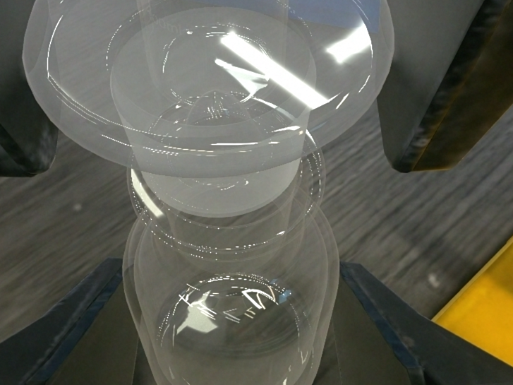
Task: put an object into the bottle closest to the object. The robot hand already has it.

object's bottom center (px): (220, 150)
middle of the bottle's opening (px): (226, 164)
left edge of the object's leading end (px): (138, 155)
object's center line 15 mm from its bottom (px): (212, 65)
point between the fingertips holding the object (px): (214, 71)
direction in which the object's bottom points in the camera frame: [0.01, 0.60, 0.80]
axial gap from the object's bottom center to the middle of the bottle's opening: 17.7 mm
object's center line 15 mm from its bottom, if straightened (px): (214, 66)
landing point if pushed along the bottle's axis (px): (224, 222)
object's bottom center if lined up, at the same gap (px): (222, 88)
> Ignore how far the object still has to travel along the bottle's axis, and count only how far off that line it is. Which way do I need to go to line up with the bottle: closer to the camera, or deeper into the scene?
Deeper into the scene.
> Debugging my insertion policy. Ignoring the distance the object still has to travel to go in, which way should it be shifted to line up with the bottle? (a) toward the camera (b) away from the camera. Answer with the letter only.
b
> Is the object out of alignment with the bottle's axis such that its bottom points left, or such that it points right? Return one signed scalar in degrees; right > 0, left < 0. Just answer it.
1
